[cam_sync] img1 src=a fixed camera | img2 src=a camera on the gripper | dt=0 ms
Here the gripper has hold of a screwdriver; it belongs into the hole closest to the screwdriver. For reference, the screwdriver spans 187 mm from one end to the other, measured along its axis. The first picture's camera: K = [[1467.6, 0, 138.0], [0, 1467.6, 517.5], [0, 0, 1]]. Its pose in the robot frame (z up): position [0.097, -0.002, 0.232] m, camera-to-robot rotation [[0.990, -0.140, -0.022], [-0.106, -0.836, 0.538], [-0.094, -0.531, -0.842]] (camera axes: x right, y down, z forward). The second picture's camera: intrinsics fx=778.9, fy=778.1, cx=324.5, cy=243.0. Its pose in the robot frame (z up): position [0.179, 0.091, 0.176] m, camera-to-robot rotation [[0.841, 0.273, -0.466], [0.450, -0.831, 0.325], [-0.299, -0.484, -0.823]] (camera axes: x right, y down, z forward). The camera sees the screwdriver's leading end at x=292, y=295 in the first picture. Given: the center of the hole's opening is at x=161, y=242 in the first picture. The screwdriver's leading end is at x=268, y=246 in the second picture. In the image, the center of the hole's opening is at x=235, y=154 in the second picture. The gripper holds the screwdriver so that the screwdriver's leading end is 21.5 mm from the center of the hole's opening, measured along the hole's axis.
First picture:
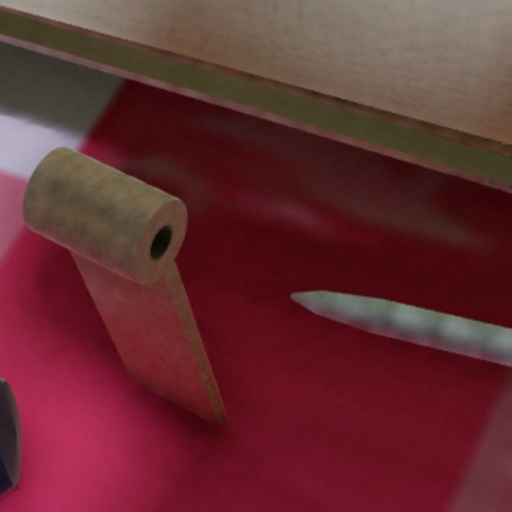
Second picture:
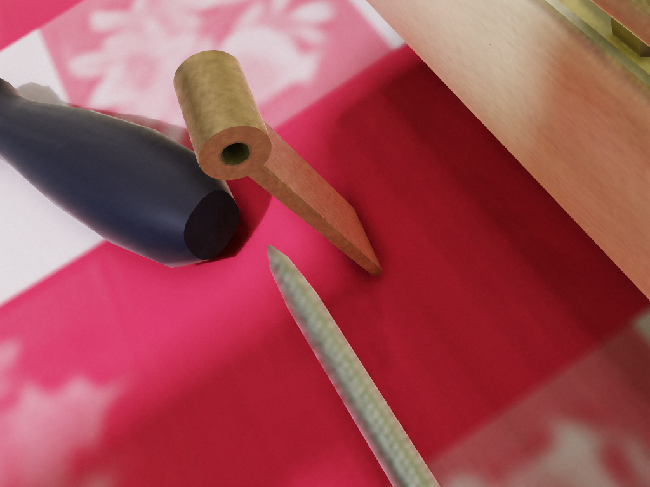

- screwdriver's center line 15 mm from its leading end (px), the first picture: x=399, y=321
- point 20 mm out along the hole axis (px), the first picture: x=281, y=300
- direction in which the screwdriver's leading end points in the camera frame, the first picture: [-0.88, -0.28, 0.39]
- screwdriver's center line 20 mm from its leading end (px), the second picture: x=326, y=339
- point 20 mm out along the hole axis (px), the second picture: x=268, y=244
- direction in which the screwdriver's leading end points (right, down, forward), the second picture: [-0.43, -0.63, 0.65]
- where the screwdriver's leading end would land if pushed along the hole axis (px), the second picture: x=233, y=147
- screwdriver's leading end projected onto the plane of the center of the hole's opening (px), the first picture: x=161, y=233
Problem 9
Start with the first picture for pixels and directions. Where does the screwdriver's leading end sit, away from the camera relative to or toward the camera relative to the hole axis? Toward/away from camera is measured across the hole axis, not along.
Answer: toward
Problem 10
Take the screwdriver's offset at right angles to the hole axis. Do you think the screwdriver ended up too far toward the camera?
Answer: Yes
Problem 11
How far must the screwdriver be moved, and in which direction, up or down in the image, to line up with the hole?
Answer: 1.2 mm down
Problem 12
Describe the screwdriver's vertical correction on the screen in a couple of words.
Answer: Move it down
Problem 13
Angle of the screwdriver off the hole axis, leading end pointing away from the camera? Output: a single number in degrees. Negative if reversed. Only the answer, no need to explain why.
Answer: -1
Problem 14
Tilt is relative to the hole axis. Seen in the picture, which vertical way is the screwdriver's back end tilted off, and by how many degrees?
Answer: Up, 11°
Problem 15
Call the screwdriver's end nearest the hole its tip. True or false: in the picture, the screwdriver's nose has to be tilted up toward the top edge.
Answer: True
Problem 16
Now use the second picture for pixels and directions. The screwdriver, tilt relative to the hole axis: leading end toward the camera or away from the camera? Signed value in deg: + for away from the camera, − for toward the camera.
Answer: +8
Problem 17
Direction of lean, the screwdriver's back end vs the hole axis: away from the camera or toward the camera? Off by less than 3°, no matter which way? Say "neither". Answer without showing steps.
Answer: toward
